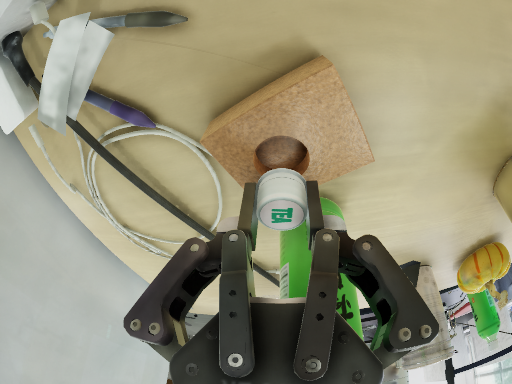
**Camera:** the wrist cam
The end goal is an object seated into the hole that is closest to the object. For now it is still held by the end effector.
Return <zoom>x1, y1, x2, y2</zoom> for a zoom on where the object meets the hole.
<zoom>210, 120, 340, 250</zoom>
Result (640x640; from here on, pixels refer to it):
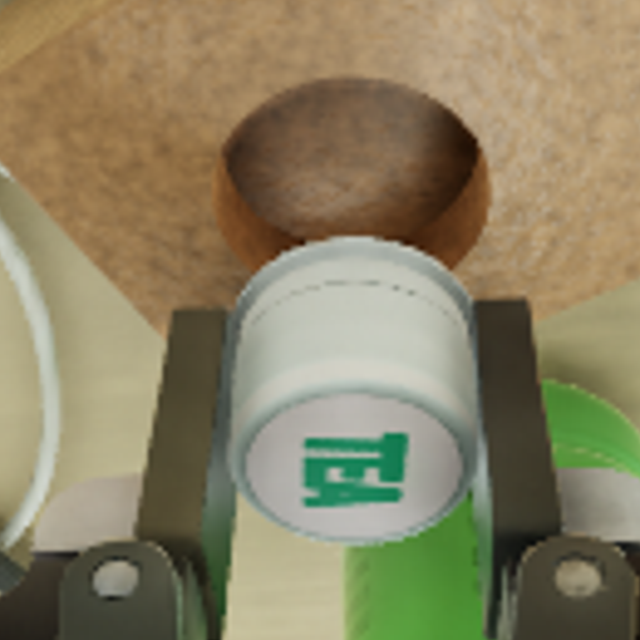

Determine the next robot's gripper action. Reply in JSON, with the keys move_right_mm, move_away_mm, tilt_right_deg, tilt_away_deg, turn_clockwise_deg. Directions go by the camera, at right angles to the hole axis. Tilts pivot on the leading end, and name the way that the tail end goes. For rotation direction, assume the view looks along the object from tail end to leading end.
{"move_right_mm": 0.0, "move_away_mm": -10.8, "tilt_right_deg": 0, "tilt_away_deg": 1, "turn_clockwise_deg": 0}

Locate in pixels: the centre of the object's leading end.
(354, 337)

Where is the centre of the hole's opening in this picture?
(351, 199)

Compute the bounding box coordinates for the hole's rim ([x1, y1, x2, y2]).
[212, 76, 491, 305]

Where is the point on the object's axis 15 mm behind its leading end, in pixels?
(354, 418)

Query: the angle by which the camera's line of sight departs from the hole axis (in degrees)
35°

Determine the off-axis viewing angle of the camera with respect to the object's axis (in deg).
41°

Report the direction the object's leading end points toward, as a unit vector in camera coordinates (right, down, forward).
[0.08, -0.67, 0.73]

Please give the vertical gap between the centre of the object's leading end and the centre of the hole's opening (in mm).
16.0 mm

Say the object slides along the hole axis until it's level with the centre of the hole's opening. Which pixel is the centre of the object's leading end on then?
(353, 261)

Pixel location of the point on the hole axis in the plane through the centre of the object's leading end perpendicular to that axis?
(353, 273)
